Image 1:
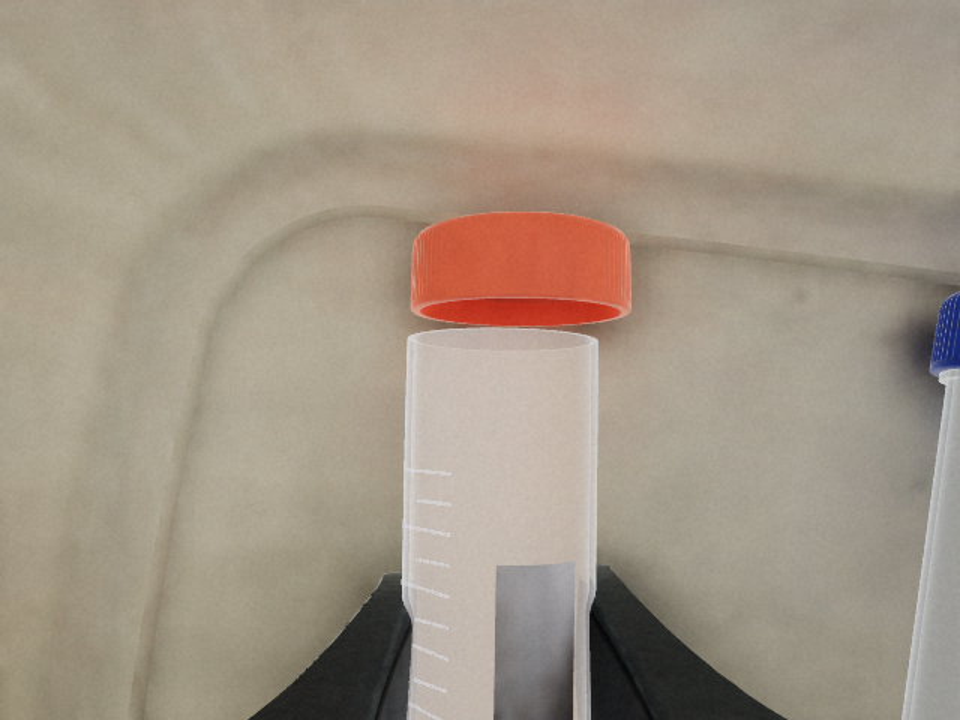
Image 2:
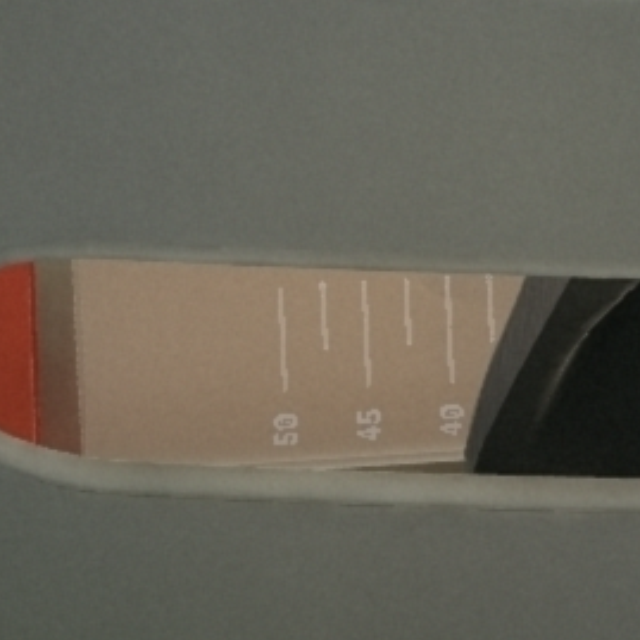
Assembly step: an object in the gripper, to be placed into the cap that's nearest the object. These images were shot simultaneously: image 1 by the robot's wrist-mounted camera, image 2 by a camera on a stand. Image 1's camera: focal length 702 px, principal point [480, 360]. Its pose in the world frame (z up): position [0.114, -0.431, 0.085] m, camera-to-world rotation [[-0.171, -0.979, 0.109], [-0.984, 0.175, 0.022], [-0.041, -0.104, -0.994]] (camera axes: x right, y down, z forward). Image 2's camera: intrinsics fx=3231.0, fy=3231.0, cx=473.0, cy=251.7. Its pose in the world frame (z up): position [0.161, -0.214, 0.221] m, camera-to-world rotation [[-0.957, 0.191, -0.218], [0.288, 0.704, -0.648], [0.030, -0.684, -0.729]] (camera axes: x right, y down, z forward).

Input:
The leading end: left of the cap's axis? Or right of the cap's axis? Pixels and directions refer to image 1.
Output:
Left

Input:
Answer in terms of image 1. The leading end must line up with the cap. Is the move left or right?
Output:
Right

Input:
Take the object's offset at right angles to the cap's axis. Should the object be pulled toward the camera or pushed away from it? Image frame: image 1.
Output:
pushed

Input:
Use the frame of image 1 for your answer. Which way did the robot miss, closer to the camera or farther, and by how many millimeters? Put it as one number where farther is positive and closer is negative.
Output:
-1.5 mm

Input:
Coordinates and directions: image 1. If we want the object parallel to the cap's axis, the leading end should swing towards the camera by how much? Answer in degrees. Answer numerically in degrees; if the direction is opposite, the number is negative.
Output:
1

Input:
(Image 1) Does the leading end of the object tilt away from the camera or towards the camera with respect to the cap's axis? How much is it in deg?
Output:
1 degree away
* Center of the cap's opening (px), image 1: [519, 313]
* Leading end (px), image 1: [502, 341]
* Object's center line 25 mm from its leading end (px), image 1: [499, 501]
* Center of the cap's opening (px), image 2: [33, 327]
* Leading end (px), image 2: [79, 336]
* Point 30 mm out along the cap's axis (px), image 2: [326, 317]
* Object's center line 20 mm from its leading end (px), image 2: [276, 326]
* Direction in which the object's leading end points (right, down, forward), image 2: [-0.99, 0.05, -0.10]
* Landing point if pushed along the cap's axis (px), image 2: [33, 337]
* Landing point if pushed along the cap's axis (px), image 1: [502, 312]
